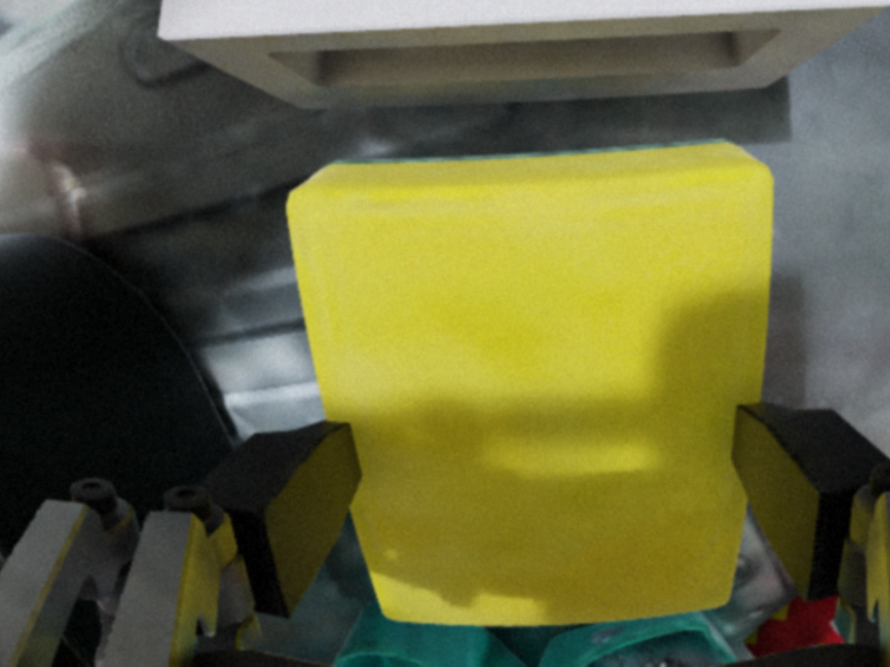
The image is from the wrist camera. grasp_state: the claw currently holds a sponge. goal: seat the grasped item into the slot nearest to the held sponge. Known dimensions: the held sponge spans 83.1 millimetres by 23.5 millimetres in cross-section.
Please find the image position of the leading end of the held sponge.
(527, 165)
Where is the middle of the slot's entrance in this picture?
(524, 62)
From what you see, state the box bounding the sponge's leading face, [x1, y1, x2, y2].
[284, 135, 772, 189]
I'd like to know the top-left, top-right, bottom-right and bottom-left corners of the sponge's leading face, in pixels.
(284, 189), (327, 158), (732, 135), (772, 162)
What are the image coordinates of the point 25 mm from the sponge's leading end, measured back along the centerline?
(535, 293)
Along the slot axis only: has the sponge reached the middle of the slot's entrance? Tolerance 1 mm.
No
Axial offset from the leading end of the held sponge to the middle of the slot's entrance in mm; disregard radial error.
18.7 mm
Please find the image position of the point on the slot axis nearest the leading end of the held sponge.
(528, 165)
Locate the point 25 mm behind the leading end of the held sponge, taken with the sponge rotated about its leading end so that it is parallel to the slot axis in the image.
(532, 306)
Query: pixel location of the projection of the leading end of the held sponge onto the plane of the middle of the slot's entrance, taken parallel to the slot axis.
(522, 63)
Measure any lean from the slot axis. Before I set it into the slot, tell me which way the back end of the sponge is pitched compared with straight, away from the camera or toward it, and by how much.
Away from the camera by 19°
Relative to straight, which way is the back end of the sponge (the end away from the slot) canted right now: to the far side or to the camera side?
Far side
